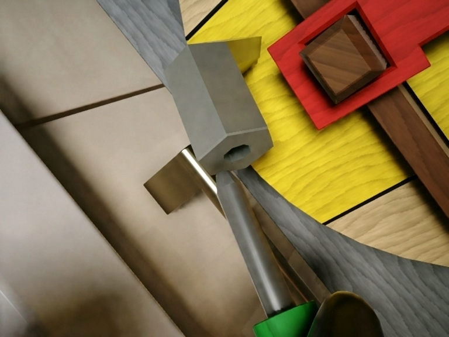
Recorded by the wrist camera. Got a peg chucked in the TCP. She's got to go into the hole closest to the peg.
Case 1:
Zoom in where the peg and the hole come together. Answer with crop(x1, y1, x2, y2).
crop(150, 137, 350, 337)
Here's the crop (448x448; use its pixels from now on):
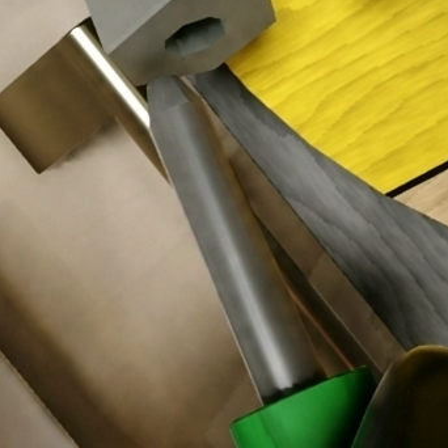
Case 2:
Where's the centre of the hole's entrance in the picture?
(195, 37)
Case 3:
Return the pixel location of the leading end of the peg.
(161, 81)
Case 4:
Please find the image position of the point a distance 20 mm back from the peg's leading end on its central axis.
(226, 232)
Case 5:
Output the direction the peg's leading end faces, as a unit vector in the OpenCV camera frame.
[-0.36, -0.84, 0.41]
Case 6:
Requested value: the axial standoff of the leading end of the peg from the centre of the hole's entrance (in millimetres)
1.9
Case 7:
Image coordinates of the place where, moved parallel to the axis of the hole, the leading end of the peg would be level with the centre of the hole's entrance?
(155, 68)
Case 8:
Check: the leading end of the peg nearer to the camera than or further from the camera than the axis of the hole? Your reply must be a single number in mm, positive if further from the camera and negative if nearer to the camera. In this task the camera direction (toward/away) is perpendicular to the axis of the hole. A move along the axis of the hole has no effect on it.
3.6
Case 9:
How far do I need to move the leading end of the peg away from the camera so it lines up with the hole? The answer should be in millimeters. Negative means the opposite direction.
-3.6
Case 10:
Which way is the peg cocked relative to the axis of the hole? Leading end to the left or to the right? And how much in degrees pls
1° left
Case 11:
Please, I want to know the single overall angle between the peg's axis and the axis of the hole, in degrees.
1
